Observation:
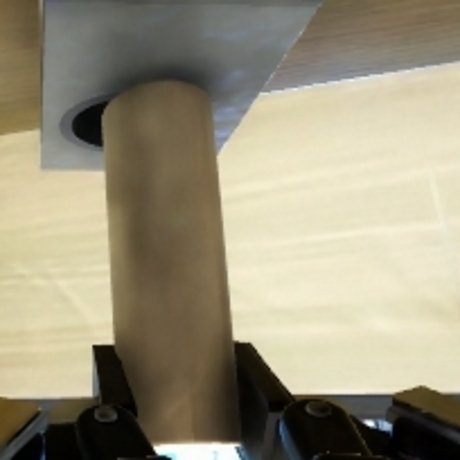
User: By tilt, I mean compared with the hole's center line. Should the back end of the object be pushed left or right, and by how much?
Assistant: Left, 3°
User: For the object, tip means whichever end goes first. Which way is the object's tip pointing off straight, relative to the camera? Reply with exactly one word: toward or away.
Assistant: away
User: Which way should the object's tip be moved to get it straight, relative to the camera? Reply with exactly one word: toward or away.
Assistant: toward
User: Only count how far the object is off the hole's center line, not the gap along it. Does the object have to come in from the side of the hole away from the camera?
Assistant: No
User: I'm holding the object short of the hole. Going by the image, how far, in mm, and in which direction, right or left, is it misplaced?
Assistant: 9 mm, right
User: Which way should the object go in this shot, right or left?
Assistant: It should go left.
